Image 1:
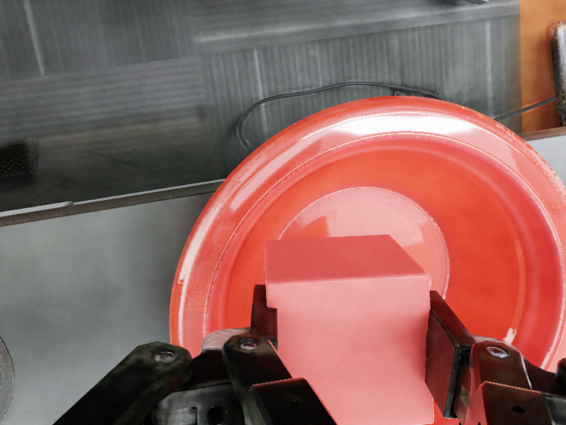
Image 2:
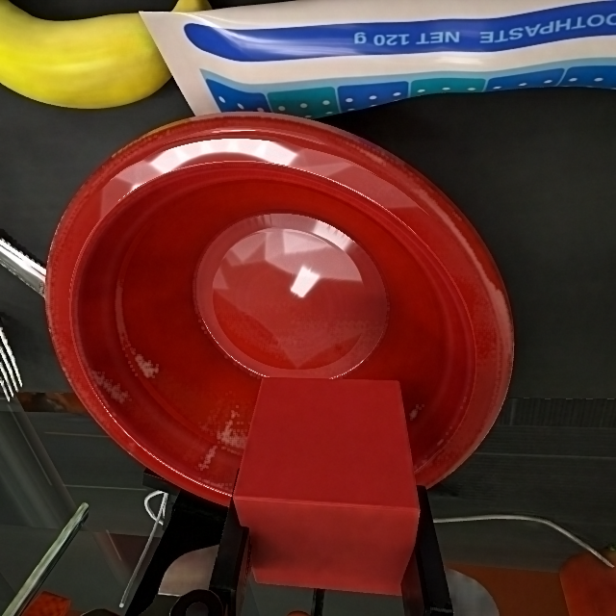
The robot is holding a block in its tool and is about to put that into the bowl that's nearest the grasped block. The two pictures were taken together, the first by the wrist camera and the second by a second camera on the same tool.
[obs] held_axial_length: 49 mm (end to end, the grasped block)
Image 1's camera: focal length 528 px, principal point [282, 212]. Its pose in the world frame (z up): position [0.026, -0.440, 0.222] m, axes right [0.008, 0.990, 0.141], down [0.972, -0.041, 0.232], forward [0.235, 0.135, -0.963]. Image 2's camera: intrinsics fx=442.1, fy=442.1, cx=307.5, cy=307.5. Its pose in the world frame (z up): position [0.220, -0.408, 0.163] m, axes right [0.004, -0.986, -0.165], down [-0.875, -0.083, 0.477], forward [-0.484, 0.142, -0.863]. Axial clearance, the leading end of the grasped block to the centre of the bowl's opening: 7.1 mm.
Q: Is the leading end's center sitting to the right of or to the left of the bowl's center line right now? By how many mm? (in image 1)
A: left, 28.2 mm
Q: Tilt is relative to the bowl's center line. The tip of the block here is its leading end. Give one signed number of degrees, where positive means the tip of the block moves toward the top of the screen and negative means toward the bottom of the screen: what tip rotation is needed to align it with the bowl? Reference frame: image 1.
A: 4
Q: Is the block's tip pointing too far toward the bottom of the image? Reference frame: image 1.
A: Yes
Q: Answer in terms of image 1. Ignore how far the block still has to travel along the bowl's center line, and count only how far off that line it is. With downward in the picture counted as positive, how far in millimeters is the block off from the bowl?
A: -15.7 mm
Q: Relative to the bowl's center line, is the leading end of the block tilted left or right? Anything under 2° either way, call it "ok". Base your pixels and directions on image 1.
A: right
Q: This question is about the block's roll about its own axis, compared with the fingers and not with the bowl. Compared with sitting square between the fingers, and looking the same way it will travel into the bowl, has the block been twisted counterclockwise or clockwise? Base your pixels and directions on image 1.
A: counterclockwise
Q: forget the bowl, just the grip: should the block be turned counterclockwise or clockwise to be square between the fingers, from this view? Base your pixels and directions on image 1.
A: clockwise
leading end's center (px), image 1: [330, 296]
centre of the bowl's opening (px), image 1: [393, 322]
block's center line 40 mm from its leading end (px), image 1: [347, 338]
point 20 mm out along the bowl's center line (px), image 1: [412, 346]
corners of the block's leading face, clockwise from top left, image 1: [263, 239], [393, 233], [393, 351], [269, 358]
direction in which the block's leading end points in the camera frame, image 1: [-0.04, -0.16, 0.99]
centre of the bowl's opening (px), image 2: [261, 370]
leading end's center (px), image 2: [332, 424]
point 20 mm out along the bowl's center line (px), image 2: [246, 405]
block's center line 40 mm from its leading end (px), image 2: [329, 528]
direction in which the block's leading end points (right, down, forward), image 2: [0.07, -0.55, 0.83]
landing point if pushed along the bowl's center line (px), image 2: [334, 411]
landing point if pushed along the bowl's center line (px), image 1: [326, 289]
